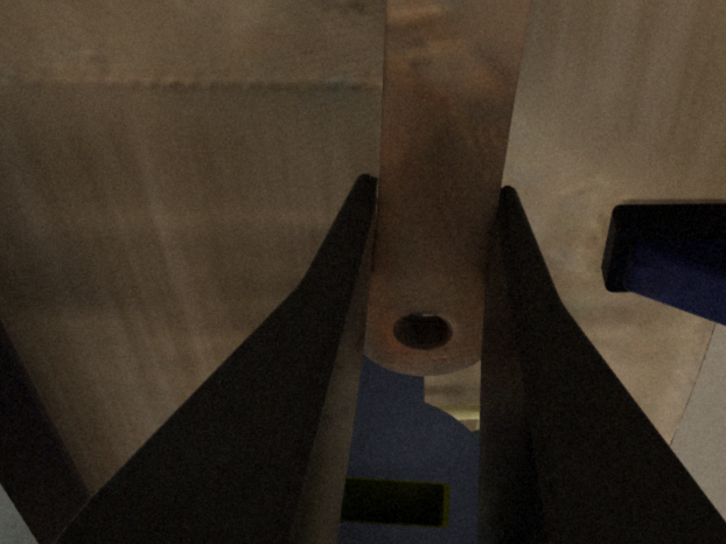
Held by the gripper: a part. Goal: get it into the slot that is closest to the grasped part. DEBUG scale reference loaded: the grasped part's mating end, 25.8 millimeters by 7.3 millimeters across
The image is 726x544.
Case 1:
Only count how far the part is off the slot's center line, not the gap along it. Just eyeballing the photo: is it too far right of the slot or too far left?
It's too far right.

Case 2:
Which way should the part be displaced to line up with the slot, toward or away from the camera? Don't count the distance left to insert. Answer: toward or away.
toward

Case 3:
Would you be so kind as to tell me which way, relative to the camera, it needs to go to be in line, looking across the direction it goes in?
Toward the camera

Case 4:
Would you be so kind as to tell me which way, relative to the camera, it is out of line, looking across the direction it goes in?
Away from the camera
